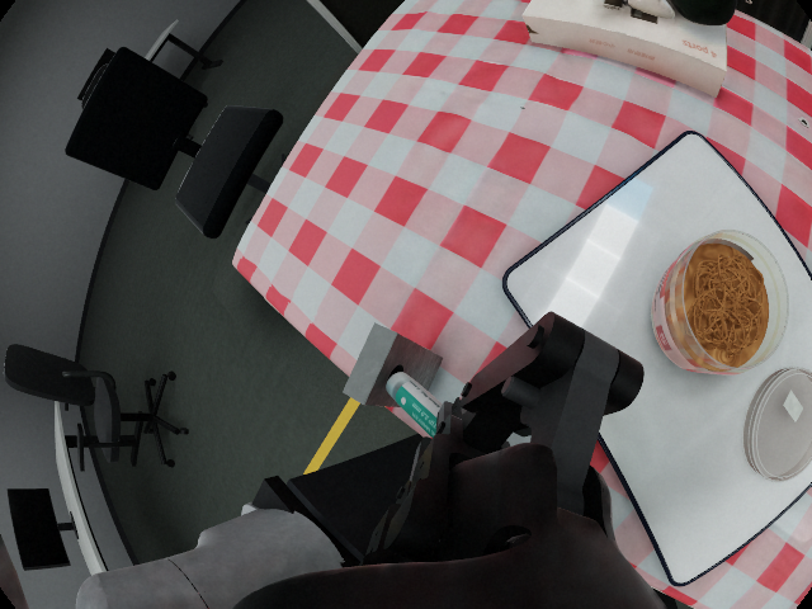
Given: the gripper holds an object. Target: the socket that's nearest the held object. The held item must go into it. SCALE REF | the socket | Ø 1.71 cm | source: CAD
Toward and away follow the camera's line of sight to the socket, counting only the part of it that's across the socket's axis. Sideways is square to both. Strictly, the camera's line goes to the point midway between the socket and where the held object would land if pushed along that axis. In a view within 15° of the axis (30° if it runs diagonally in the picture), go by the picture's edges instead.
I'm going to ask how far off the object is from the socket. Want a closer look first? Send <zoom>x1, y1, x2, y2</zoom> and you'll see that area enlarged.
<zoom>340, 330, 490, 480</zoom>
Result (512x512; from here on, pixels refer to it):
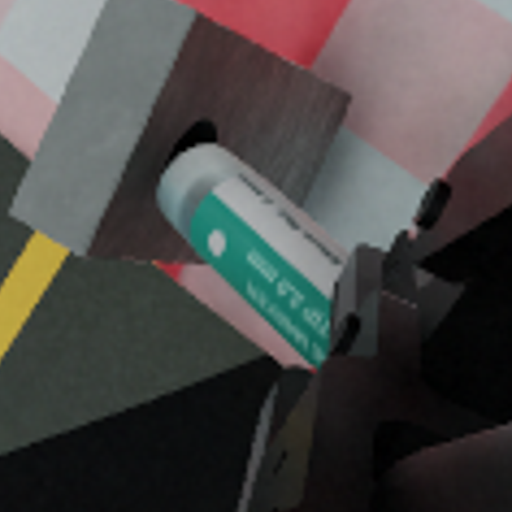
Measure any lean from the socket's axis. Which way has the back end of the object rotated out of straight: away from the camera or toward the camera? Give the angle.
Toward the camera, 18.8°
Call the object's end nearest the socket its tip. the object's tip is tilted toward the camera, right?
no
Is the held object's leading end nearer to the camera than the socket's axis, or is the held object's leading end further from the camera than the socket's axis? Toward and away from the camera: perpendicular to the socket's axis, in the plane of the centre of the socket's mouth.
Nearer
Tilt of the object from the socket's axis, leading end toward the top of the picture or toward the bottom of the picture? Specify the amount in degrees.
Up, 11.9°
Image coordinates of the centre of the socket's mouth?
[189, 162]
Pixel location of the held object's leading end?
[192, 179]
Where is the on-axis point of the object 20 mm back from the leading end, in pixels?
[260, 243]
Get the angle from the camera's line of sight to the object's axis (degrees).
47.9°
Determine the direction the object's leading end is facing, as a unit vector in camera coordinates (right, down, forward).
[-0.56, -0.35, 0.75]
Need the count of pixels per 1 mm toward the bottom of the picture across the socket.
5.6
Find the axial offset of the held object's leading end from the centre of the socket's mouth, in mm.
5.6 mm
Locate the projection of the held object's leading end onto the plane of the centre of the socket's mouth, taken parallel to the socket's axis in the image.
[166, 165]
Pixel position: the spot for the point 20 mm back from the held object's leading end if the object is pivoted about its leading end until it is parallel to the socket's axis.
[291, 229]
